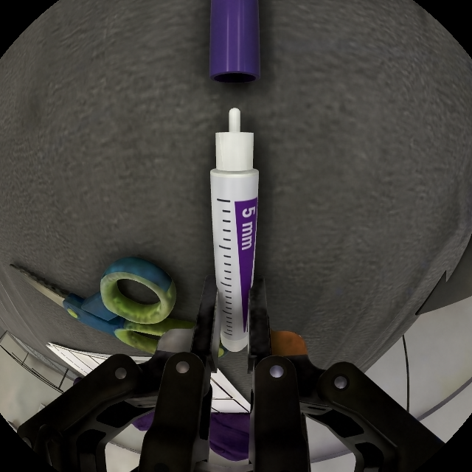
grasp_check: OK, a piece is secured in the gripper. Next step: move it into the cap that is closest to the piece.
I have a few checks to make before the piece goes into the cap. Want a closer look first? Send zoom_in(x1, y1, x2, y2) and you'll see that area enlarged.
zoom_in(120, 30, 340, 250)
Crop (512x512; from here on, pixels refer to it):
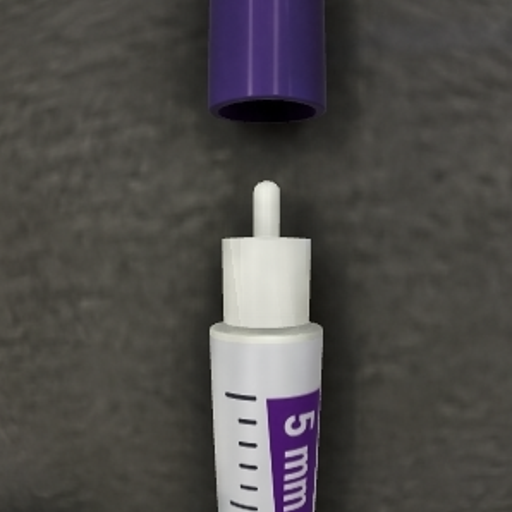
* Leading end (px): [266, 180]
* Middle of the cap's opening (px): [267, 111]
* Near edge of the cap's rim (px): [267, 99]
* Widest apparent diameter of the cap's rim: 98 px
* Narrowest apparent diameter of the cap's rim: 22 px
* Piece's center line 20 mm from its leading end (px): [266, 328]
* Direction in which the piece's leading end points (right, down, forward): [0.00, -0.88, -0.47]
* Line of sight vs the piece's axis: 82°
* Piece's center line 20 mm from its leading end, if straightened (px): [267, 327]
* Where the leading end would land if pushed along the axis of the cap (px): [266, 109]
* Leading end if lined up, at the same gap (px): [267, 182]
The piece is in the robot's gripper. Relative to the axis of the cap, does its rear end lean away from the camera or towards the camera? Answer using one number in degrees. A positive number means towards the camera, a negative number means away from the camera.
2
